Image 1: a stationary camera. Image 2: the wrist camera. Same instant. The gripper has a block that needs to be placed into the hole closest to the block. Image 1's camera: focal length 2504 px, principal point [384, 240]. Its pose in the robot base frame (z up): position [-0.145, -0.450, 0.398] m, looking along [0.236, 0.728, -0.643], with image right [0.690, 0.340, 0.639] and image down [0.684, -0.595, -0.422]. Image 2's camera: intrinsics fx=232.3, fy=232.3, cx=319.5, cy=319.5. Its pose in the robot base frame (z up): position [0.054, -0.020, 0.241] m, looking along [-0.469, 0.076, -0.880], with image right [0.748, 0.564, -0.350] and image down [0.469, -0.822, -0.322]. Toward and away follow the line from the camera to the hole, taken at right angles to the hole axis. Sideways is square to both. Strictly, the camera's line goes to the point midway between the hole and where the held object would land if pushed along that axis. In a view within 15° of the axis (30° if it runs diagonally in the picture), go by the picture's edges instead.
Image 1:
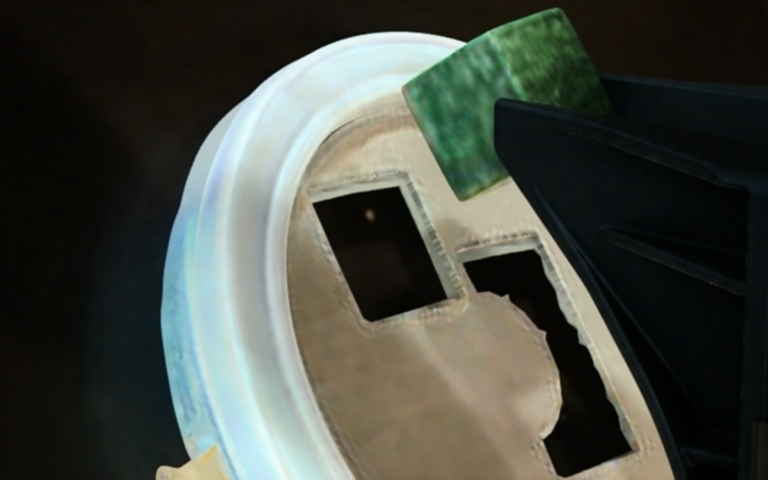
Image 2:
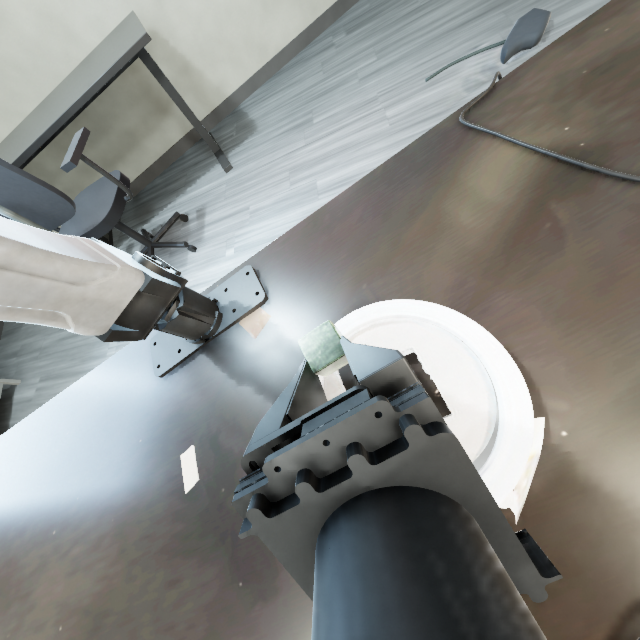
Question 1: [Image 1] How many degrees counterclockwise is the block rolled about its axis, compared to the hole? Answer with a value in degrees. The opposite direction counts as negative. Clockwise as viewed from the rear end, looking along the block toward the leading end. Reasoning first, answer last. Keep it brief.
Across its leading end, its midline runs from [434, 74] to [494, 190]
Matched to the hole, that would run from [438, 73] to [490, 191]
So it's rolled about 6° counterclockwise
Answer: 6
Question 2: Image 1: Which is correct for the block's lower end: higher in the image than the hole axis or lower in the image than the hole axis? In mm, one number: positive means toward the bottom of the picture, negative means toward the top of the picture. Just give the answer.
-11.3
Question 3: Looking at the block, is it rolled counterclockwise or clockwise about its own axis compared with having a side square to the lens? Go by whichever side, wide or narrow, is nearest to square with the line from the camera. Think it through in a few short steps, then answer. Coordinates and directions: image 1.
Across its leading end, its midline runs from [434, 74] to [494, 190]
Square to the camera, that would run from [430, 75] to [498, 188]
So it's rolled about 6° clockwise
Answer: Clockwise
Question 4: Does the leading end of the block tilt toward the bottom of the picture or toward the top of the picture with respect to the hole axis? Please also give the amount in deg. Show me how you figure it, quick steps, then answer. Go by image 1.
Leading end at [464, 132]
20 mm back along its center line: [527, 94]
If it were straight, that would be at [524, 90]
The difference has a component of 4.1 px toward the bottom of the picture
At about 4.58 px/mm, that's 4.1 / 4.58 = 0.9 mm
Its rear end leans asin(0.9 / 20) = 3° that way, so its leading end points toward the top of the picture
Answer: Up, 3°
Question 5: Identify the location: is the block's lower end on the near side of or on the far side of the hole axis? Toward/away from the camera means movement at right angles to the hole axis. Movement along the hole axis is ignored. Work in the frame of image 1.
Near side
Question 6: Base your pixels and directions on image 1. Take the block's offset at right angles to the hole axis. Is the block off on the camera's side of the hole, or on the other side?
the camera's side
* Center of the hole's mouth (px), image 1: [385, 244]
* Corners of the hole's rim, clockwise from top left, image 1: [303, 190], [404, 168], [465, 296], [365, 324]
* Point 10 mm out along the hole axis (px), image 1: [413, 226]
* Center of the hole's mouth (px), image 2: [355, 367]
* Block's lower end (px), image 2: [332, 352]
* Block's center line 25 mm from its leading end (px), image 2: [323, 347]
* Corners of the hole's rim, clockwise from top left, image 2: [332, 359], [365, 342], [381, 375], [346, 392]
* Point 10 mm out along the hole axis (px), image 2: [353, 365]
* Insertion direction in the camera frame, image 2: [0.35, 0.32, 0.88]
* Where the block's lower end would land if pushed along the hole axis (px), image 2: [345, 360]
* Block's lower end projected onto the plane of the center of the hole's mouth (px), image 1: [348, 211]
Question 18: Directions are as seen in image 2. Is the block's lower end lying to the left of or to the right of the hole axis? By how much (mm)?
Left, 10.3 mm
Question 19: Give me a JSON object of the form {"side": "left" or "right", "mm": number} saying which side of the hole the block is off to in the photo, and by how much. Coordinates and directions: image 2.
{"side": "left", "mm": 10.3}
